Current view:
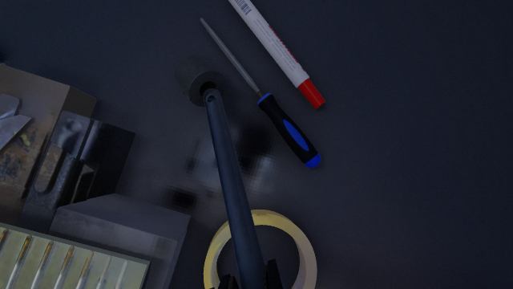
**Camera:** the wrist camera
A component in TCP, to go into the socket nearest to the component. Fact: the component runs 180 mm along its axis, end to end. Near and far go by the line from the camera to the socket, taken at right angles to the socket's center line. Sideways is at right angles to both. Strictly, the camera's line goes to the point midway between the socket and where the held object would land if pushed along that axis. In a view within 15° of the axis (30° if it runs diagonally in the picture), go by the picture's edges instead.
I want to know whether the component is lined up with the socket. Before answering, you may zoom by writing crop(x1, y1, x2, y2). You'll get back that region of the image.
crop(180, 60, 280, 160)
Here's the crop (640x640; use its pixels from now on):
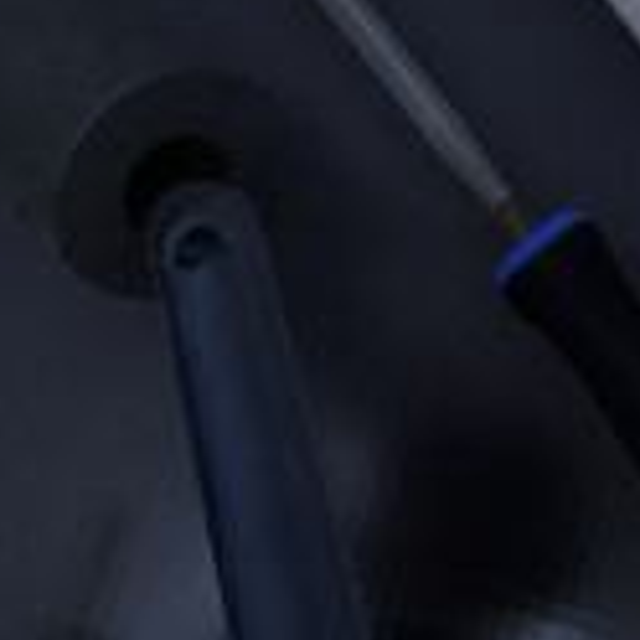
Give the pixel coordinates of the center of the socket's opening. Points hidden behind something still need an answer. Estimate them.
(178, 189)
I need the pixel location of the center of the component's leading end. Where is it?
(201, 223)
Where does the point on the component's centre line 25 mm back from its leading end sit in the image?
(233, 362)
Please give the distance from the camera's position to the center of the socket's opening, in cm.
22.5 cm
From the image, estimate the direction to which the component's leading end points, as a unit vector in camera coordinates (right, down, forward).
[-0.25, -0.77, 0.59]
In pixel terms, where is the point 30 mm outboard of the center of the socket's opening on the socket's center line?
(293, 315)
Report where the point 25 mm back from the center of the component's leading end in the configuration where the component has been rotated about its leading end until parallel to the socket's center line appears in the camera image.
(299, 331)
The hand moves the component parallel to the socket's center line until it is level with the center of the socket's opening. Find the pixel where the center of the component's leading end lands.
(176, 196)
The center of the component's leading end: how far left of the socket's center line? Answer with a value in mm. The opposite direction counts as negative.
1
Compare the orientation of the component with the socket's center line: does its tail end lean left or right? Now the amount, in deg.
19° left
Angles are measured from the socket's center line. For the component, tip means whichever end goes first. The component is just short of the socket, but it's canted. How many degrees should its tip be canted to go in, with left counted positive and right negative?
+19°
